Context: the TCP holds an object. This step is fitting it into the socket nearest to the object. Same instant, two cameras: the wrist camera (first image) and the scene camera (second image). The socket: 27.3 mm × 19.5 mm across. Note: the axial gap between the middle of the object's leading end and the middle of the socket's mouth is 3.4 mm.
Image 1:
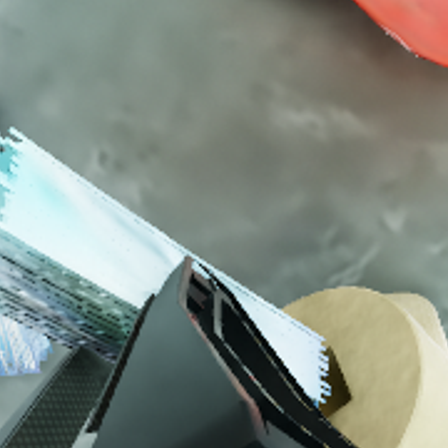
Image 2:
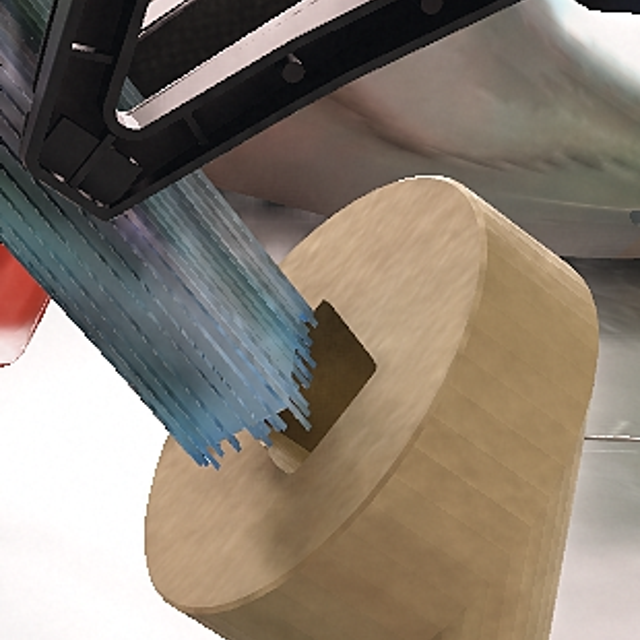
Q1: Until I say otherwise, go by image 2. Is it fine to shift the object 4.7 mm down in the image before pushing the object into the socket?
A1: No. That move goes the wrong way. Swing the object's rear end 15 degrees down in the image and 2 degrees away from the camera, pivoting on its leading end. Twist it 23 degrees counterclockwise, as seen from its rear end. Shift the object 4.7 mm up in the image. Then slide it straight in.

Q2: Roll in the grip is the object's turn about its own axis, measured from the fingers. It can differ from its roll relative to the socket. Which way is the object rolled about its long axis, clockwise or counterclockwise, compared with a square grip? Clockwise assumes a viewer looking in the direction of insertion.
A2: Clockwise
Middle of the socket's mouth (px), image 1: (297, 402)
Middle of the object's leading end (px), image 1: (284, 383)
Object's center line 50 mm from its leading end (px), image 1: (150, 314)
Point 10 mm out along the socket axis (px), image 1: (272, 384)
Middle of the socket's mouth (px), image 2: (306, 387)
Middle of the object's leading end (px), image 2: (265, 401)
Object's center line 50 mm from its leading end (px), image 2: (35, 125)
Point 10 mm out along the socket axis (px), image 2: (249, 348)
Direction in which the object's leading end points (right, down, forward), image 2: [0.51, 0.69, 0.51]
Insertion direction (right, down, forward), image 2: [0.69, 0.51, 0.51]
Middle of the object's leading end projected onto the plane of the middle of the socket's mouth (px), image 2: (285, 414)
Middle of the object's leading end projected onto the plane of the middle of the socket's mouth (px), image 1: (292, 389)

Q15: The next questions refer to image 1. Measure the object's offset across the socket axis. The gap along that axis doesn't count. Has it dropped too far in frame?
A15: No
